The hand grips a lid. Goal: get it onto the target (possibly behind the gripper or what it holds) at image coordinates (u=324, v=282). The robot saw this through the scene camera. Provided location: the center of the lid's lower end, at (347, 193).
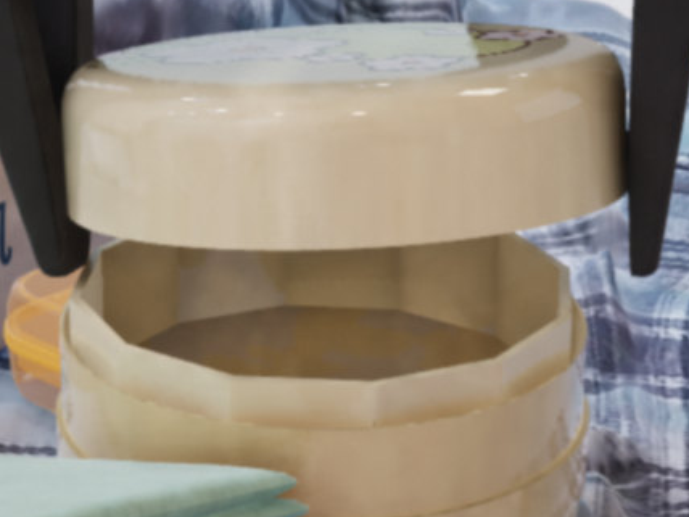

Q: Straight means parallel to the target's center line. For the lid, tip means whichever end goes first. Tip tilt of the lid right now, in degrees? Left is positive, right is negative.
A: -3°

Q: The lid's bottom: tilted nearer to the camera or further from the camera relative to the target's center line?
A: nearer
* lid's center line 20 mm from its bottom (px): (341, 44)
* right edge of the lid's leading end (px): (626, 181)
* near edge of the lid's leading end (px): (345, 249)
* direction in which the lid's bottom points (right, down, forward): [0.04, 0.98, 0.21]
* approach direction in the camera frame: [-0.02, 0.93, 0.36]
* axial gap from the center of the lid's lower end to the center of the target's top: 13 mm
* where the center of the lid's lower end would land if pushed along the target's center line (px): (346, 281)
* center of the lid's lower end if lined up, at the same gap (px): (325, 194)
